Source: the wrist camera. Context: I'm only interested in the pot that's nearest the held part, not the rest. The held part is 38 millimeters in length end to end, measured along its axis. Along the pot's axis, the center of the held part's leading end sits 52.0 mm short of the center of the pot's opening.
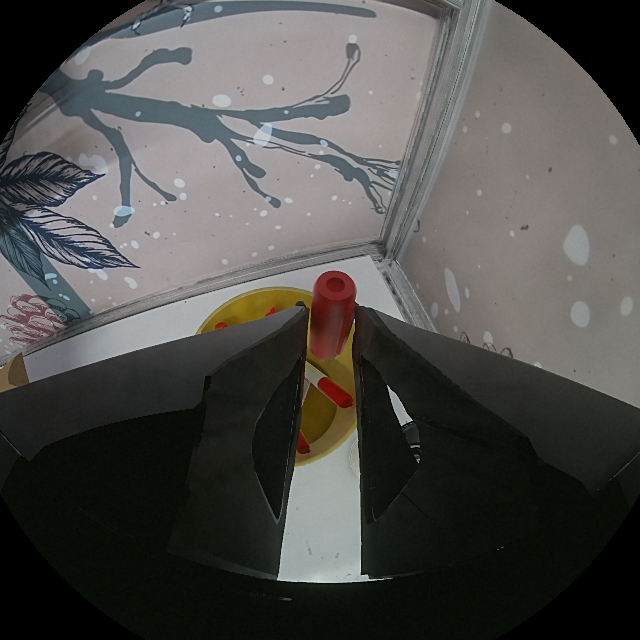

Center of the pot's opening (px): (274, 368)
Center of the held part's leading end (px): (325, 344)
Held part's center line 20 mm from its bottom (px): (329, 318)
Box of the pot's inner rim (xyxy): [186, 289, 367, 465]
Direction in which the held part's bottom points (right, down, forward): [-0.05, 0.51, 0.86]
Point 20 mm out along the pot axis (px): (269, 357)
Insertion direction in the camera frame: [-0.06, 0.47, 0.88]
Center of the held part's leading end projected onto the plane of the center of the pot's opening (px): (318, 377)
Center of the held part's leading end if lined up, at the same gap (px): (260, 331)
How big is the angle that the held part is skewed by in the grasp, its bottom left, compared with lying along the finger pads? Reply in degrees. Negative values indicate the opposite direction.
3
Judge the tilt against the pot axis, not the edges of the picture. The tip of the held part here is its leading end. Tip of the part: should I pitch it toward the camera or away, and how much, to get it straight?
Away, 3°
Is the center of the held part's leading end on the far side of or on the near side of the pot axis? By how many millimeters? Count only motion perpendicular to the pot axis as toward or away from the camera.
Near side, 8.6 mm
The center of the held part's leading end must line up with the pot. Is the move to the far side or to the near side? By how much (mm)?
Far side, 8.6 mm
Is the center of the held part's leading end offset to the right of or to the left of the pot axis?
Right
